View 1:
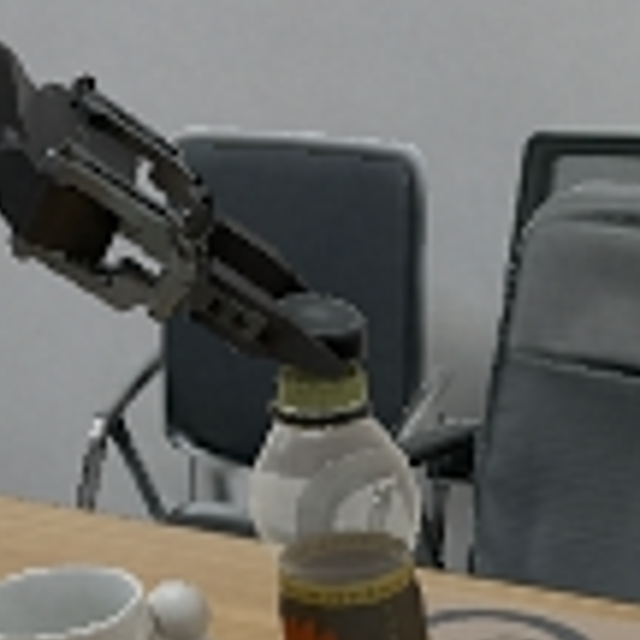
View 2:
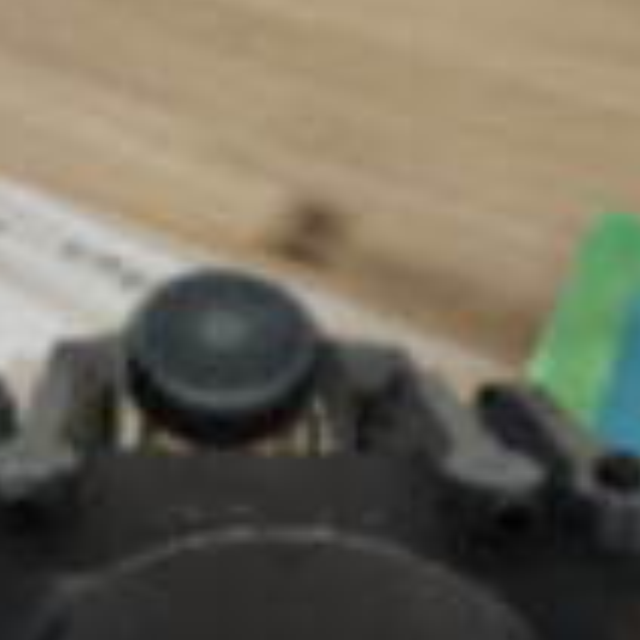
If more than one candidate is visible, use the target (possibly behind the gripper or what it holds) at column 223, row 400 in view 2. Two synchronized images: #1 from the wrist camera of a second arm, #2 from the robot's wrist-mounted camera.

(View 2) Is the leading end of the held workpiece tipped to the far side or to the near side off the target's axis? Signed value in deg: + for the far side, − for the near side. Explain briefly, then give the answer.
Leading end at (220, 373)
10 mm back along its center line: (222, 340)
If it were straight, that would be at (216, 344)
The difference has a component of 3.9 px to the far side
At about 4.04 px/mm, that's 3.9 / 4.04 = 1.0 mm
Its rear end leans asin(1.0 / 10) = 6° that way, so its leading end points to the near side
So: -6
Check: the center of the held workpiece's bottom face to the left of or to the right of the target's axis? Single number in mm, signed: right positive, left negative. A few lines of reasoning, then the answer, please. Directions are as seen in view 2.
Leading end at (220, 373), target at (223, 400)
Gap along the axis ≈ 10.1 mm
Pushed straight on, it lands at (225, 399)
Its miss has a component of 1.5 px right
Scale that way ≈ 4.65 px/mm
Offset = 1.5 / 4.65 = 0.3 mm
So: 0.3
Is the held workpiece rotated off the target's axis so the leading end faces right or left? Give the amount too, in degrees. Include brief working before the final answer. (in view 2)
Leading end at (220, 373)
10 mm back along its center line: (222, 340)
If it were straight, that would be at (216, 344)
The difference has a component of 7.3 px right
At about 4.96 px/mm, that's 7.3 / 4.96 = 1.5 mm
Its rear end leans asin(1.5 / 10) = 9° that way, so its leading end points left
So: 9° left
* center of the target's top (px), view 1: (320, 371)
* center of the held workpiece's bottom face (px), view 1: (316, 346)
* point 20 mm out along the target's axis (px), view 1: (312, 319)
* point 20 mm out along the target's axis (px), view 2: (214, 345)
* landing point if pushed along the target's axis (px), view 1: (320, 371)
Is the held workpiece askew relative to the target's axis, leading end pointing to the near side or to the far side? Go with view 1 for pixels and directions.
far side
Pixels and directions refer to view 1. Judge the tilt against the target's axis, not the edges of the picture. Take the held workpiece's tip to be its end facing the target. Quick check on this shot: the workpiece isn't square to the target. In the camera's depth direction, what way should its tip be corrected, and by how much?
Toward the camera, 8°
